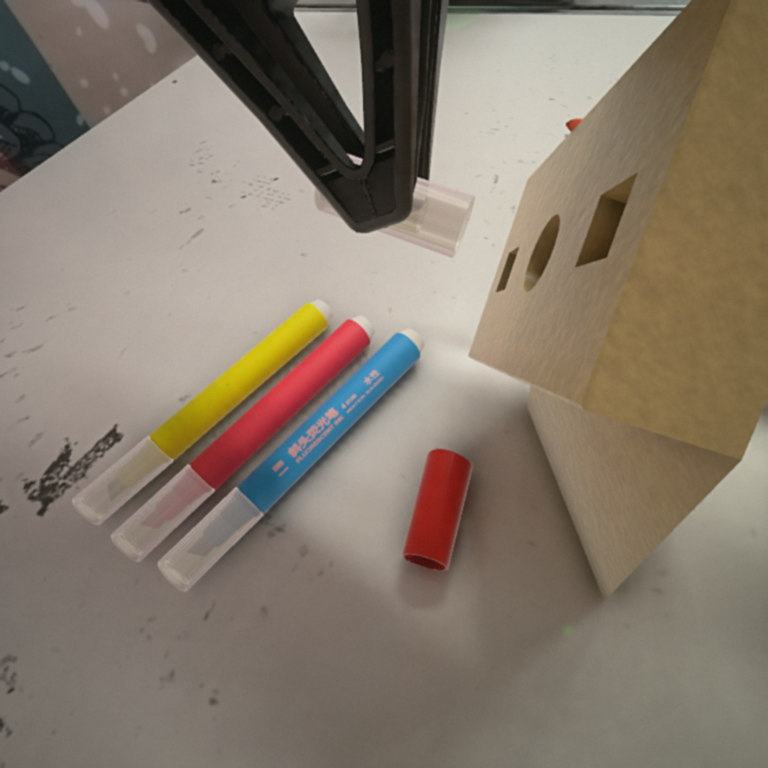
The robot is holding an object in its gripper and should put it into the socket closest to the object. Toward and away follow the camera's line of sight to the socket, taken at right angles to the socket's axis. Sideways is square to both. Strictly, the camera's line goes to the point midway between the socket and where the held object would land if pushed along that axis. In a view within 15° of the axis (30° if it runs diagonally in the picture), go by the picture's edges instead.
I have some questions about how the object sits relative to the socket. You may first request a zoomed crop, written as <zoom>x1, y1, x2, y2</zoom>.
<zoom>360, 130, 600, 370</zoom>
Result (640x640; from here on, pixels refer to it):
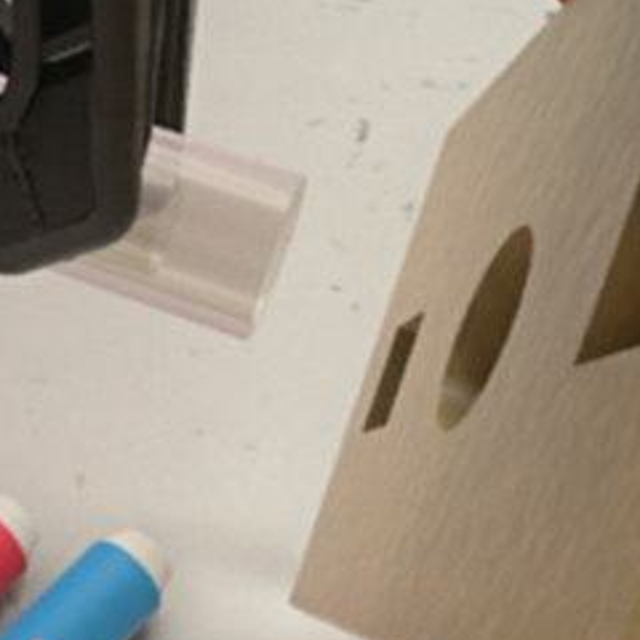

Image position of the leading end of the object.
[276, 260]

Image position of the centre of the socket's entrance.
[482, 331]

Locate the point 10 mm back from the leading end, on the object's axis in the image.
[174, 226]

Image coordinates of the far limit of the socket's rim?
[460, 324]

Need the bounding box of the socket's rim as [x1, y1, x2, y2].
[437, 225, 533, 432]

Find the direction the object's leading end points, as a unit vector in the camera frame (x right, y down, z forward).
[0.92, 0.36, -0.12]

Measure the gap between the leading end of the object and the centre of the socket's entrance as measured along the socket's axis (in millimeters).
20.2 mm

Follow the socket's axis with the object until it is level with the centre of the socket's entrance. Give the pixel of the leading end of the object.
[487, 328]

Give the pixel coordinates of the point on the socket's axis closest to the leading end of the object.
[274, 264]

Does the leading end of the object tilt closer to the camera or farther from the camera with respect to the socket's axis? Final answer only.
closer

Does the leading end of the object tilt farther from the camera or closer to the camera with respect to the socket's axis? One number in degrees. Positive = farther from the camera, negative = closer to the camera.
-9

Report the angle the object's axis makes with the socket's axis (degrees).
9°

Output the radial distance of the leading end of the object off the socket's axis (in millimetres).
1.6 mm
